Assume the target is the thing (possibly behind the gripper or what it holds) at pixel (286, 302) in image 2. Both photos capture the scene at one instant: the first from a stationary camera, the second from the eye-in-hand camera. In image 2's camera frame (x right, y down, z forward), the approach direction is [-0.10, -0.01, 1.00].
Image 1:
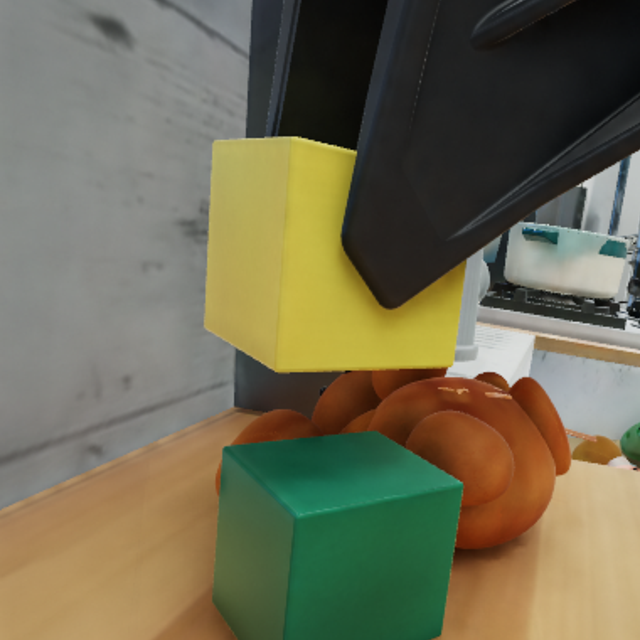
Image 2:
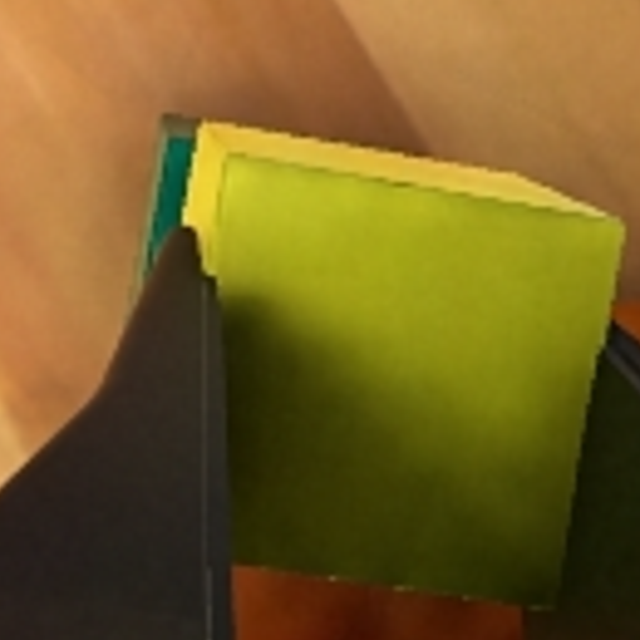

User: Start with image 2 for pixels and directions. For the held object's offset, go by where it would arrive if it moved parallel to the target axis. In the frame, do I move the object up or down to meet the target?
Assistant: down
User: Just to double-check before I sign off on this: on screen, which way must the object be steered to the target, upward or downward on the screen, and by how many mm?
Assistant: Downward, 4 mm
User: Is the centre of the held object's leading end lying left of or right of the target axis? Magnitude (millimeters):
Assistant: right, 2 mm
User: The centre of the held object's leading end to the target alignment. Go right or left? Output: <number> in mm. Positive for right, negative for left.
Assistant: -2
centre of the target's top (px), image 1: (344, 464)
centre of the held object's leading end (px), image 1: (328, 348)
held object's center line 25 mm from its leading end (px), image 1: (342, 187)
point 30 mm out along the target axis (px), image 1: (363, 287)
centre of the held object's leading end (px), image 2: (333, 304)
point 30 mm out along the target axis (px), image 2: (326, 378)
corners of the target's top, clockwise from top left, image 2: (167, 134), (452, 180), (403, 467), (117, 426)
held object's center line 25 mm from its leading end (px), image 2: (384, 372)
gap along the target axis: 20 mm
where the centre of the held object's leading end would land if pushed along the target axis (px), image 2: (307, 264)
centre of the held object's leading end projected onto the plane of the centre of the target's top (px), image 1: (317, 464)
